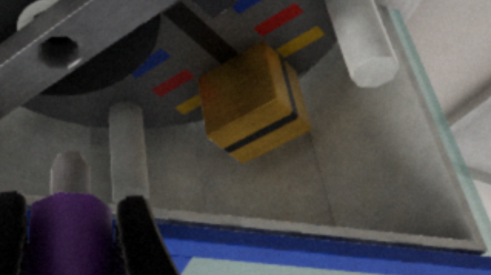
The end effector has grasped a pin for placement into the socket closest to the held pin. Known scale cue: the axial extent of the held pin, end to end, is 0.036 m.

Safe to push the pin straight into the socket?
No. Move the pin 2.5 mm left and 2.3 mm farther from the camera. Then guide it straight in.
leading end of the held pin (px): (70, 157)
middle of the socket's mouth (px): (59, 53)
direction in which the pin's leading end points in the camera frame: [-0.01, -0.79, 0.61]
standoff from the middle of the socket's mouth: 34.2 mm
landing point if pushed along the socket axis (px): (69, 46)
